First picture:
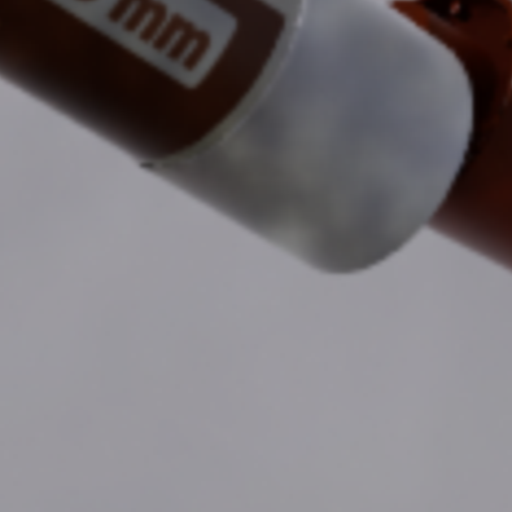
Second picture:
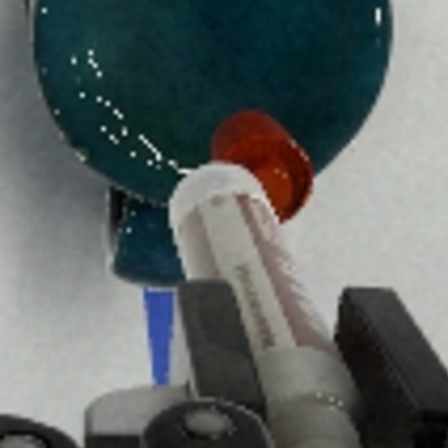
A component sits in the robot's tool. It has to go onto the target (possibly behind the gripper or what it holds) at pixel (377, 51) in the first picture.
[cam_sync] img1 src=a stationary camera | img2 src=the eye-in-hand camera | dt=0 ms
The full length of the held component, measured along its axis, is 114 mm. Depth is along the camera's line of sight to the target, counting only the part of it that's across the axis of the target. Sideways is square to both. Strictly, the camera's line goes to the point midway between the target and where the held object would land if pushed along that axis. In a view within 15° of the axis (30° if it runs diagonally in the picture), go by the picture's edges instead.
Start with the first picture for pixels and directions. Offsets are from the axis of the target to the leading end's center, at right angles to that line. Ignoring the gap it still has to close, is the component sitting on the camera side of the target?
Yes

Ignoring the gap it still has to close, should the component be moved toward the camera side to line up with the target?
No

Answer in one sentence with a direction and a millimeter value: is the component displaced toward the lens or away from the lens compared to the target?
It is displaced 7 mm toward the lens.

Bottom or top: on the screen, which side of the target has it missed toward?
bottom
